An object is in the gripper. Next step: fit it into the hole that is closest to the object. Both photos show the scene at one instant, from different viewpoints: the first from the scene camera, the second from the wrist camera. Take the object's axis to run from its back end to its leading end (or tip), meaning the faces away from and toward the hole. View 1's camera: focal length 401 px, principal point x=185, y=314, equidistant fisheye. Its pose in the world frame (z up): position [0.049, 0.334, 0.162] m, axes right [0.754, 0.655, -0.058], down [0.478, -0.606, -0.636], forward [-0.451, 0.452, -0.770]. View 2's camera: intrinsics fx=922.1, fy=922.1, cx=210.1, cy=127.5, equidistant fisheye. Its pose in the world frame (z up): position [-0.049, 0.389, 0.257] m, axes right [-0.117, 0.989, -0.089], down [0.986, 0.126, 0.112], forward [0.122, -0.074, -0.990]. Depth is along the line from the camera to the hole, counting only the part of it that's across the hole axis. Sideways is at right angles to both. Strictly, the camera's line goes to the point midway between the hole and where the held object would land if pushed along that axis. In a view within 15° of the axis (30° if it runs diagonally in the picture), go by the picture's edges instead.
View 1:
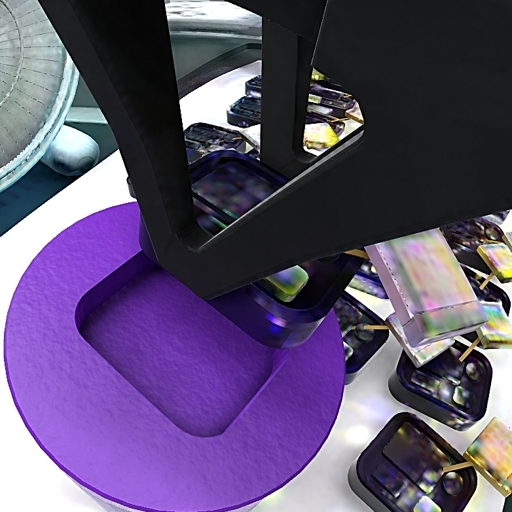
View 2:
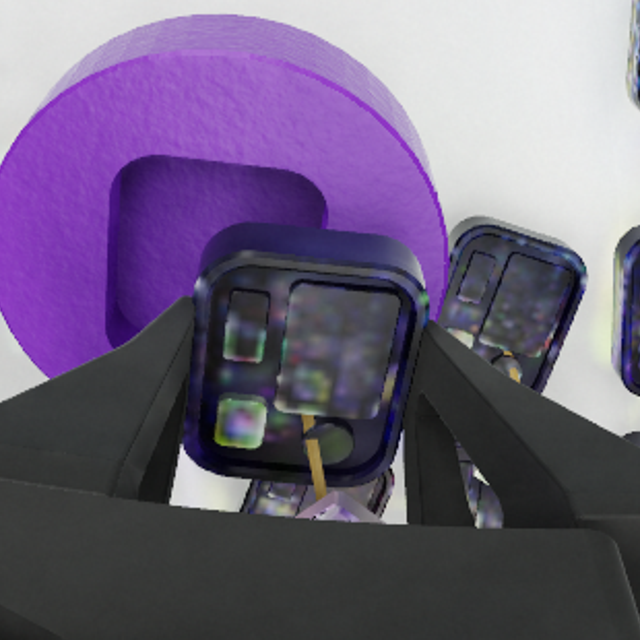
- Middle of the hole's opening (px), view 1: x=185, y=328
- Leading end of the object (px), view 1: x=248, y=253
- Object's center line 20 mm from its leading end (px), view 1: x=271, y=194
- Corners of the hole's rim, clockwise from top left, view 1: x=58, y=313, x=168, y=230, x=302, y=340, x=208, y=454
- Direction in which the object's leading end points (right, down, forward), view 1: [-0.14, 0.53, 0.84]
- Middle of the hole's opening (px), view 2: x=211, y=277
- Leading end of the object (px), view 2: x=300, y=343
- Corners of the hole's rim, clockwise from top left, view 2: x=111, y=148, x=335, y=174, x=299, y=387, x=104, y=362
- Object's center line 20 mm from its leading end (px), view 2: x=300, y=407
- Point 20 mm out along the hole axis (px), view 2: x=200, y=335
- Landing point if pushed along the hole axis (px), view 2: x=301, y=291
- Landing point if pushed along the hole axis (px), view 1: x=230, y=290
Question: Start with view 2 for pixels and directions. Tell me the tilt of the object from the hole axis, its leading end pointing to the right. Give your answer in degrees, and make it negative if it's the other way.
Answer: -1
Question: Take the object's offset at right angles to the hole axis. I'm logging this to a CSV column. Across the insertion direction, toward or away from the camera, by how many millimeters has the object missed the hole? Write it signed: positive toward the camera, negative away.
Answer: -1
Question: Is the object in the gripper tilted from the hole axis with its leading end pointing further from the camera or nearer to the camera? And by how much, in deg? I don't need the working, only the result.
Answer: Further, 4°
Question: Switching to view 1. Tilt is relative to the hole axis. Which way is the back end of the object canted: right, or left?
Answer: It's canted left.
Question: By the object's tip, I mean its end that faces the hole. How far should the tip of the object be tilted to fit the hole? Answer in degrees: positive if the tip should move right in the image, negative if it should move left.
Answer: -3°
